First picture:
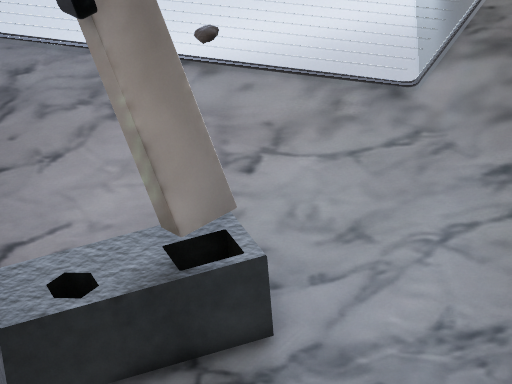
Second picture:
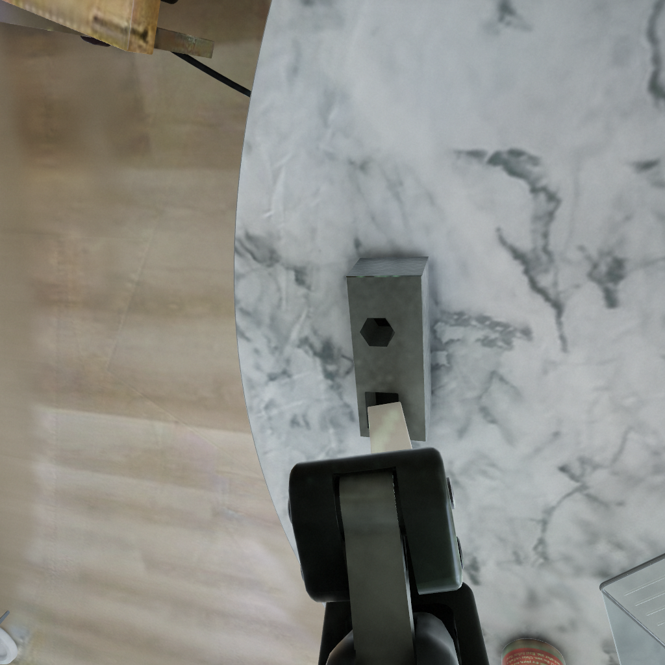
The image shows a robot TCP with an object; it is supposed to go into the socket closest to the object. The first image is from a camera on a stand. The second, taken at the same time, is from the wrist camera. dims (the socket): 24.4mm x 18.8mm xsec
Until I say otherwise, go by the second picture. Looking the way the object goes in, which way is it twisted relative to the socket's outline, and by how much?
Counterclockwise, 7°
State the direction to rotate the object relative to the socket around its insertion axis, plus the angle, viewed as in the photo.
clockwise, 7°
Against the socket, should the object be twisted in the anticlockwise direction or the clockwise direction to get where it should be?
clockwise
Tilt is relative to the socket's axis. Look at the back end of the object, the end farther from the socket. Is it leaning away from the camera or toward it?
Toward it
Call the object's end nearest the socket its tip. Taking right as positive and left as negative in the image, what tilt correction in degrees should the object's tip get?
9°
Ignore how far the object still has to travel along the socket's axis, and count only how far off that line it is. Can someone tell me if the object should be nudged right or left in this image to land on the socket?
It should be nudged left.
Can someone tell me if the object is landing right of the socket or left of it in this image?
It's landing right of it.
